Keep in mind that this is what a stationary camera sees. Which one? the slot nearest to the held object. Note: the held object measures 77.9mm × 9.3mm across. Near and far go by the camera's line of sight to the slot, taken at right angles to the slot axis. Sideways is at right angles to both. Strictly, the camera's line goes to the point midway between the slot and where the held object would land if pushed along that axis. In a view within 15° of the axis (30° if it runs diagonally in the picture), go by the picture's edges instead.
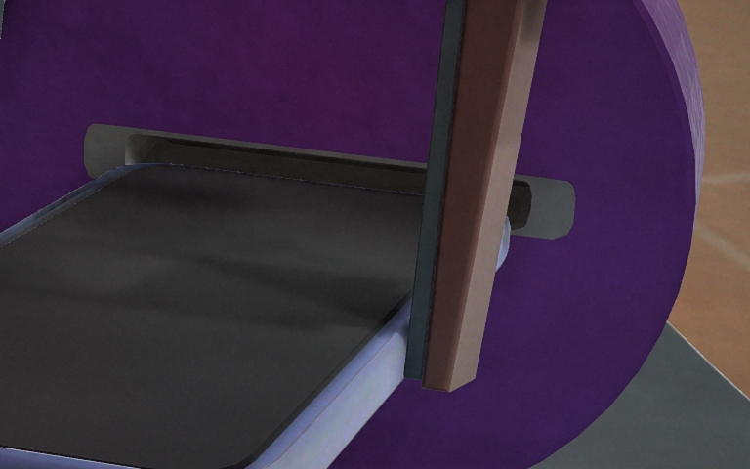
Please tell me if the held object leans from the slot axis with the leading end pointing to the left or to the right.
Right

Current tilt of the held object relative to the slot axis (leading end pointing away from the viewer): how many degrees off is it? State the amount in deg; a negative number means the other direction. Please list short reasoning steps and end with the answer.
Leading end at (319,202)
50 mm back along its center line: (238,266)
If it were straight, that would be at (261,302)
The difference has a component of 18.2 px toward the viewer
At about 5.33 px/mm, that's 18.2 / 5.33 = 3.4 mm
Its tail end leans asin(3.4 / 50) = 4° that way, so its leading end points away from the viewer
So: 4

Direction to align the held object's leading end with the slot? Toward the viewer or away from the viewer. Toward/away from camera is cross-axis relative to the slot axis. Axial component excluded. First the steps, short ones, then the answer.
Leading end at (319,202), slot at (325,181)
Gap along the axis ≈ 5.4 mm
Pushed straight in, it lands at (325,192)
Its miss has a component of 9.6 px away from the viewer
Scale that way ≈ 4.85 px/mm
Offset = 9.6 / 4.85 = 2.0 mm
So: Toward

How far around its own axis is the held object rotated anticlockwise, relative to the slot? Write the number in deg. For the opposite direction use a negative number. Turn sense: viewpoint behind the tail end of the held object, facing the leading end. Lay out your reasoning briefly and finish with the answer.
Across its leading end, its midline runs from (318,224) to (320,180)
Matched to the slot, that would run from (317,223) to (321,180)
So it's rolled about 1° anticlockwise
So: 1

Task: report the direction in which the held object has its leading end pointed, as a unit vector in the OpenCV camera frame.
[0.25, -0.23, 0.94]

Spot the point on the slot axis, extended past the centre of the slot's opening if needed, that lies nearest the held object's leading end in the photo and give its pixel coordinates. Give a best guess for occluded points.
(320,191)

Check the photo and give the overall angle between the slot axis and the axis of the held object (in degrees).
8°
